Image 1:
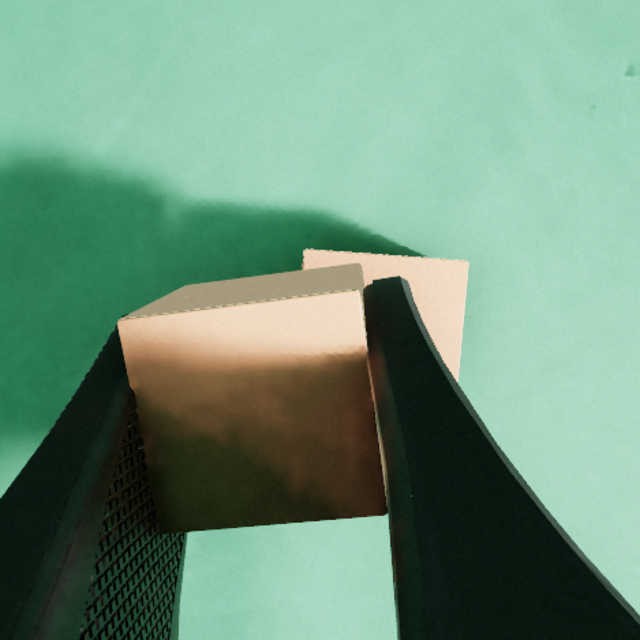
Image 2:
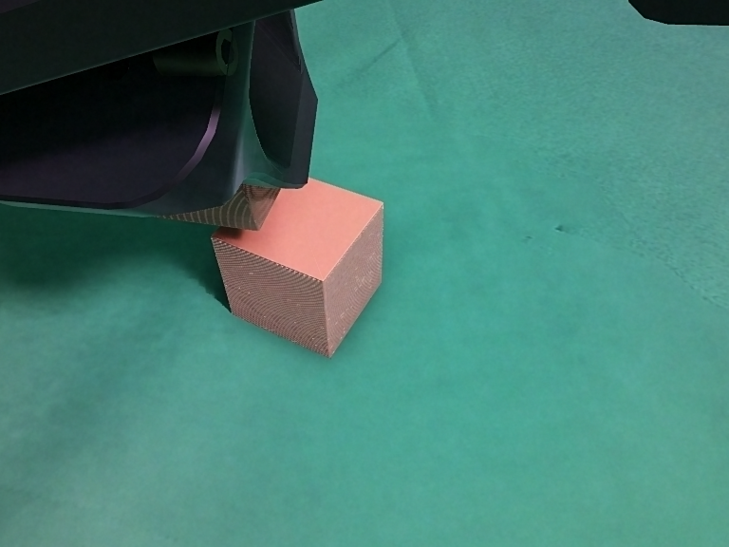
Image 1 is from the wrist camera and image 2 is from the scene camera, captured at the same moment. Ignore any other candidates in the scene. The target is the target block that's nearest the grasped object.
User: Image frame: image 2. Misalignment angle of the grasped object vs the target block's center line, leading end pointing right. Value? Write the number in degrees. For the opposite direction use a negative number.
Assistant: +7
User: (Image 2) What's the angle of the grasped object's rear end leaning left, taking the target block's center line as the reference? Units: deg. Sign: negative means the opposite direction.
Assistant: +7
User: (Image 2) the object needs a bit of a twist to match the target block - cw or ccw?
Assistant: cw
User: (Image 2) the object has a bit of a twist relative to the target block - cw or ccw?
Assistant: ccw
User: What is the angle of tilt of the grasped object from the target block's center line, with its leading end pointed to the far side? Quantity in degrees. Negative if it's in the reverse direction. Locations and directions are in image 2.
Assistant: +2
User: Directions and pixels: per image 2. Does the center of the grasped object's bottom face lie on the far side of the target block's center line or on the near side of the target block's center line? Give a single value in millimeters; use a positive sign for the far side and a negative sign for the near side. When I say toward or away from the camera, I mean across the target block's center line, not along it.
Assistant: +8
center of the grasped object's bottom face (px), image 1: (284, 358)
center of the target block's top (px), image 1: (380, 334)
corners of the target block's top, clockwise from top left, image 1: (302, 248), (470, 259), (455, 418), (291, 406)
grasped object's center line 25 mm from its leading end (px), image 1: (259, 407)
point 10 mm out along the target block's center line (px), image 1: (385, 341)
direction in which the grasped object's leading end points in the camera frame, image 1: [0.09, -0.19, 0.98]
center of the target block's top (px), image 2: (299, 218)
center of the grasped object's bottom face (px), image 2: (223, 177)
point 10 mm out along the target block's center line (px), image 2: (295, 185)
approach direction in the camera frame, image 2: [0.00, 0.68, 0.74]
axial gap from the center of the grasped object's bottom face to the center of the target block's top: 9 mm
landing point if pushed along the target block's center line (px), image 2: (230, 207)
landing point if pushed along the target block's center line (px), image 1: (286, 350)
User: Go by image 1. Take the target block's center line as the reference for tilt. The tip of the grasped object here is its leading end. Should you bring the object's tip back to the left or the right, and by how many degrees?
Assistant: The left, 4°
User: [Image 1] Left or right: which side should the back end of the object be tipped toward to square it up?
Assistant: Right
